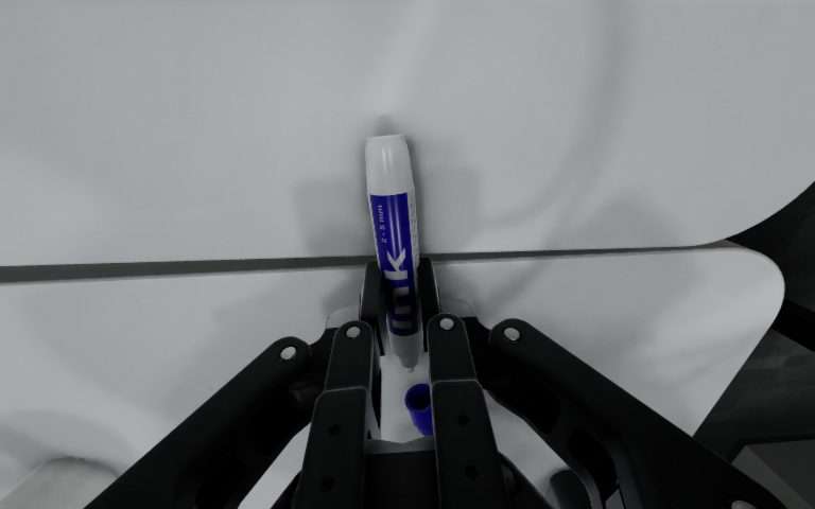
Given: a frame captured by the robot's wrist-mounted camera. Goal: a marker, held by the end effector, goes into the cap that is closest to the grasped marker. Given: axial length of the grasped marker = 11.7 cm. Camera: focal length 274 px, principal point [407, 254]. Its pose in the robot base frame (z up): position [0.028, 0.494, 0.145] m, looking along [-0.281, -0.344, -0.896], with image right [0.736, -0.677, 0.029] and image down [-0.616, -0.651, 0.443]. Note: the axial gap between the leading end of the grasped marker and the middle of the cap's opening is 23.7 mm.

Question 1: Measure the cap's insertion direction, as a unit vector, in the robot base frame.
[-0.48, -0.87, 0.00]
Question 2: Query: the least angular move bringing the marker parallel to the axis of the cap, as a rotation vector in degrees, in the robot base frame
[-1, 0, 9]
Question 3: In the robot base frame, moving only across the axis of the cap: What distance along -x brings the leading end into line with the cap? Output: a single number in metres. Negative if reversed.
-0.0001
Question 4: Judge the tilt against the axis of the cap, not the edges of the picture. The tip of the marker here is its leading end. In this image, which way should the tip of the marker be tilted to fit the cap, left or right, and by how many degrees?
Right, 9 degrees
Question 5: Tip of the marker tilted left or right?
Left
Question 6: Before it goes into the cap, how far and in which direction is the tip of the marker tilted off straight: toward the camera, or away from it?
3° away from the camera
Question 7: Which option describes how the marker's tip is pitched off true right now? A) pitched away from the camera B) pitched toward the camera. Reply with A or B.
A
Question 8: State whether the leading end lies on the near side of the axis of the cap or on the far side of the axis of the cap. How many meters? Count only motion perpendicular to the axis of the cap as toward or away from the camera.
0.0002 m to the near side
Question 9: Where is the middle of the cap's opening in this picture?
[420, 397]
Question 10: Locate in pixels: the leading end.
[410, 369]
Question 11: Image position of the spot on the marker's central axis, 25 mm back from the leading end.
[406, 335]
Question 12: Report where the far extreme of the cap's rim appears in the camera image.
[416, 386]
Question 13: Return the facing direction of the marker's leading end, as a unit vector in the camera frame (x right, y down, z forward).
[0.08, 0.89, 0.45]
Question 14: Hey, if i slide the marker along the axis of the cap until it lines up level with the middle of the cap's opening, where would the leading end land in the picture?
[419, 397]
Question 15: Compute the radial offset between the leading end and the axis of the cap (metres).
0.0003
